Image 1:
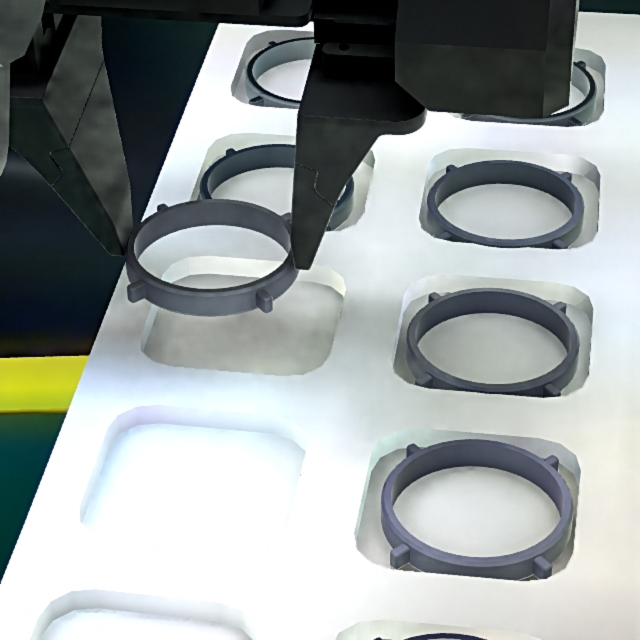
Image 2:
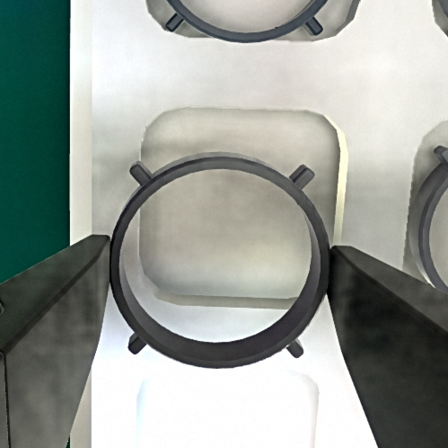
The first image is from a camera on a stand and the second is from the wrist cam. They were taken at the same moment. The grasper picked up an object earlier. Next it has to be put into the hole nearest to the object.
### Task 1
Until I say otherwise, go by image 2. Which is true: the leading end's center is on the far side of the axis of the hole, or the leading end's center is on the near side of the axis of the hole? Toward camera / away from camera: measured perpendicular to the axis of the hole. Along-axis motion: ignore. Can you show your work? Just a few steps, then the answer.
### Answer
Image 2: leading end at (217, 254), hole at (240, 210)
Image 1: leading end at (213, 267), hole at (244, 313)
Let g be the gap along the axis, d the offset away from image 2's camera, and s the offset to the right in image 2
s ≈ -8.1 mm
In image 2 it looks 7.1 mm out along the axis: 0.31 g + 0.95 d + 0.09 s = 7.1
In image 1 it looks 12.6 mm out along the axis: 0.81 g - 0.58 d + 0.07 s = 12.6
Solving: g = 18.0 mm, d = 2.4 mm
=> Far side
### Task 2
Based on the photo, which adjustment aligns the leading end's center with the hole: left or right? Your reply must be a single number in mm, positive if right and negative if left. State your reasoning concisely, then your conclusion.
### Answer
Leading end at (217, 254), hole at (240, 210)
Gap along the axis ≈ 18.0 mm
Pushed straight in, it lands at (212, 227)
Its miss has a component of 31.9 px left
Scale that way ≈ 3.94 px/mm
Offset = 31.9 / 3.94 = 8.1 mm
=> 8.1
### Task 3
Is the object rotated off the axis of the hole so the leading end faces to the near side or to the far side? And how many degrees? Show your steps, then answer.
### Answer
Leading end at (217, 254)
10 mm back along its center line: (220, 272)
If it were straight, that would be at (220, 273)
The difference has a component of 0.2 px to the near side
At about 4.72 px/mm, that's 0.2 / 4.72 = 0.0 mm
Its back end leans asin(0.0 / 10) = 0° that way
=> 0°
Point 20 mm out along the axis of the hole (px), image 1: (242, 253)
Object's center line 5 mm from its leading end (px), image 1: (212, 251)
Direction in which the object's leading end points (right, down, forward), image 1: [0.00, 0.81, 0.58]
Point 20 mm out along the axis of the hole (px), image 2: (251, 237)
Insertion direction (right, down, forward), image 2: [0.01, -0.15, 0.99]
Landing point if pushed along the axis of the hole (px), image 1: (215, 321)
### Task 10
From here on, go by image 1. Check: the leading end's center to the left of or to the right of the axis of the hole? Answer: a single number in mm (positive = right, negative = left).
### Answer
-7.8
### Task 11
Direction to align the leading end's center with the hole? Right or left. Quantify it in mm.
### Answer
7.8 mm right
